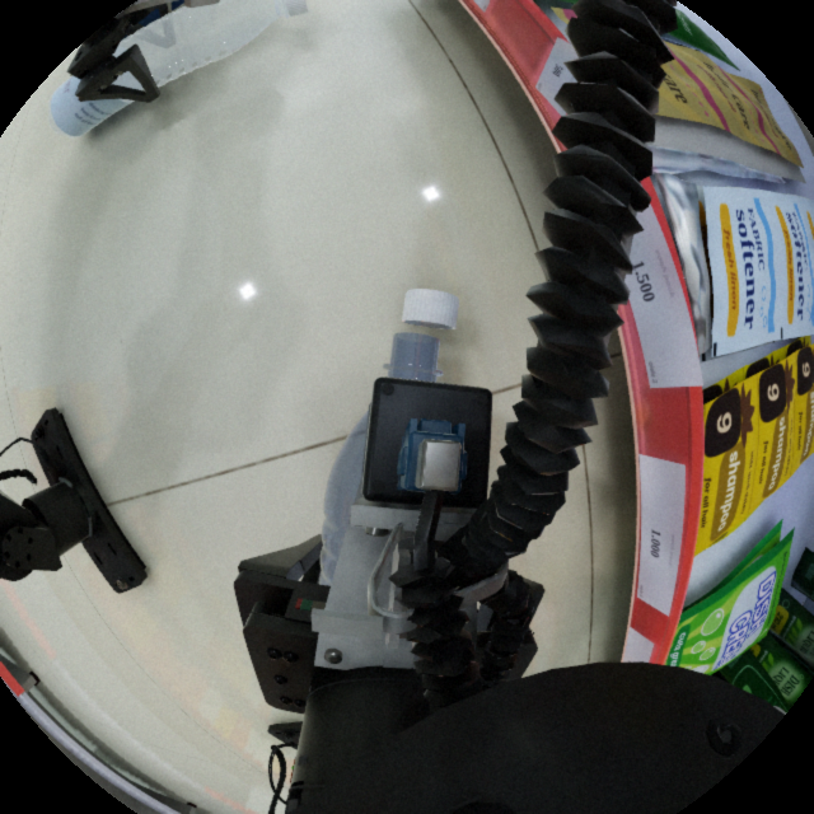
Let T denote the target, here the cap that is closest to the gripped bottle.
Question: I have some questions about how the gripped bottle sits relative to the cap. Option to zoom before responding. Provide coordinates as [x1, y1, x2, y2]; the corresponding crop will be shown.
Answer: [350, 270, 480, 400]
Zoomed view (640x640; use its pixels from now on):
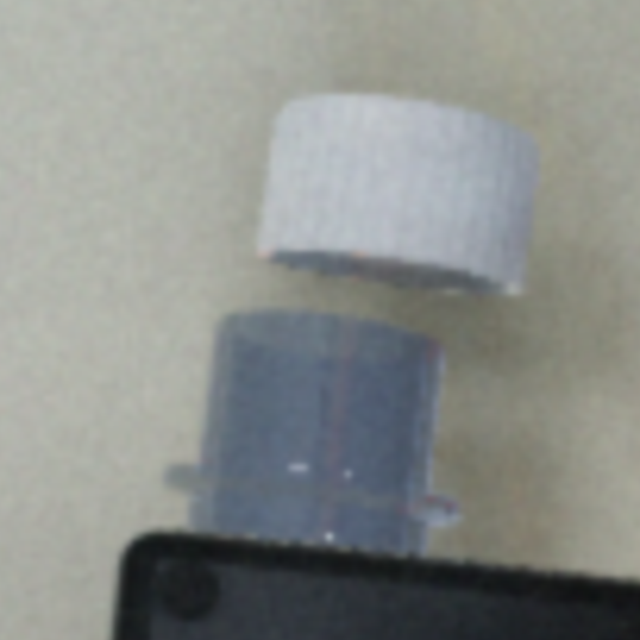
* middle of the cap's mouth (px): (389, 271)
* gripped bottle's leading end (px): (329, 338)
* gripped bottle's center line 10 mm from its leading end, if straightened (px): (316, 429)
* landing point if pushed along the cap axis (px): (340, 259)
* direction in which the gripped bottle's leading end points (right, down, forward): [0.12, -0.99, 0.00]
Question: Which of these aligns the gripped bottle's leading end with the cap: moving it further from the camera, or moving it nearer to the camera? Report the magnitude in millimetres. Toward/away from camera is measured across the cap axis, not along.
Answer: Unclear from this view: somewhere between 12 mm nearer and 16 mm further. A closer look or another angle would help.
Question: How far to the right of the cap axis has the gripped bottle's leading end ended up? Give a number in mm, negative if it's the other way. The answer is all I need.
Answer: -5
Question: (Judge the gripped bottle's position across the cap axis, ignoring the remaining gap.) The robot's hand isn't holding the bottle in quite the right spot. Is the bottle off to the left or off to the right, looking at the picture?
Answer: It's off to the left.
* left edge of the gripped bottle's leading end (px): (215, 325)
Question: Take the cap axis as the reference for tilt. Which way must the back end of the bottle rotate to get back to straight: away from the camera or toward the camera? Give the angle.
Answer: Away from the camera, 9°
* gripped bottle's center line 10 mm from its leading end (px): (318, 428)
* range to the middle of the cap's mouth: 18.7 cm
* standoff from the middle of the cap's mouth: 9 mm
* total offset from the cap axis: 8 mm
